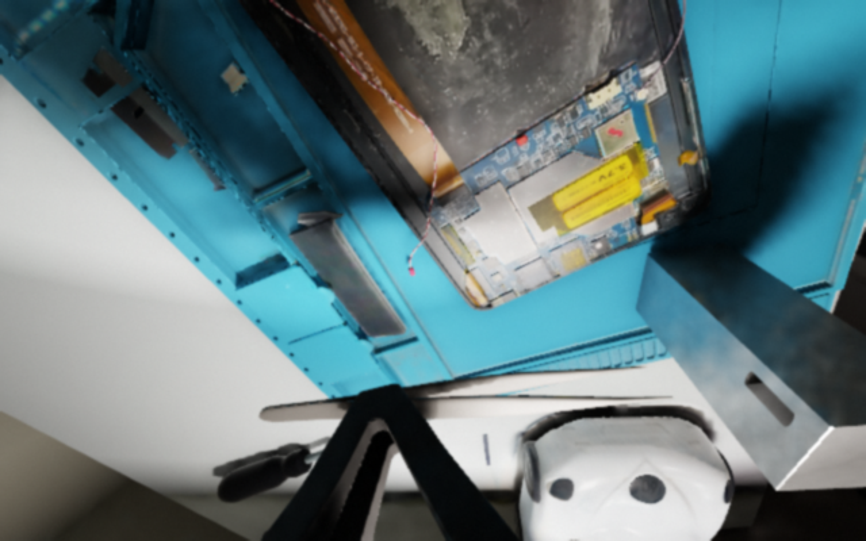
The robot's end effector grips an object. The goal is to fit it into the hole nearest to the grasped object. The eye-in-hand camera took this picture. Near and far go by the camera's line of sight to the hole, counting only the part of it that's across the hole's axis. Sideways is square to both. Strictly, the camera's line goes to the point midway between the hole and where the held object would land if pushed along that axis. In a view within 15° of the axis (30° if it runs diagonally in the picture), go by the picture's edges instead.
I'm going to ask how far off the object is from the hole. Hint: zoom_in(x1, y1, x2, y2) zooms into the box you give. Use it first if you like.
zoom_in(416, 91, 866, 541)
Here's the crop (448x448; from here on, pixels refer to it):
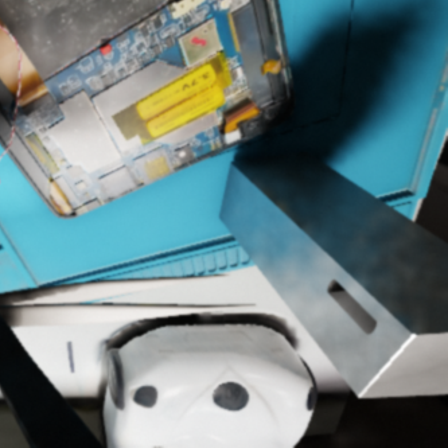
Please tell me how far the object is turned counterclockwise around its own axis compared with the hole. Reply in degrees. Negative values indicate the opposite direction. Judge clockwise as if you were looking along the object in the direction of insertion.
9
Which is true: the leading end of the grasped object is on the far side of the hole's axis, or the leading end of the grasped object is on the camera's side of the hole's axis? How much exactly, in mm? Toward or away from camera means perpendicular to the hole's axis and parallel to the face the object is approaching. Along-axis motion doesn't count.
6.5 mm to the camera's side
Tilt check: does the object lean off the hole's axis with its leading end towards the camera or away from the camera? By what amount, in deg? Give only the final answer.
2° away
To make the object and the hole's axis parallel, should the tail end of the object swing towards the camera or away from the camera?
Away
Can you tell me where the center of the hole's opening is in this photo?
(350, 305)
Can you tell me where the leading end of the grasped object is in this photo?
(242, 289)
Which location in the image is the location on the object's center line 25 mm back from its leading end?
(161, 296)
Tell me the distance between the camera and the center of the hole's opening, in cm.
15.0 cm
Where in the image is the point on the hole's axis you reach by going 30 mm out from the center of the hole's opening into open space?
(248, 313)
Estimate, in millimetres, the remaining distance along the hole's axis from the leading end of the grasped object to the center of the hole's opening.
32.2 mm
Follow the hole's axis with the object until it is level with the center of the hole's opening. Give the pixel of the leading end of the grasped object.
(354, 279)
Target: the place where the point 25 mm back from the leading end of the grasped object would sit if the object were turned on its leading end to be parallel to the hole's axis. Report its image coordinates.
(161, 296)
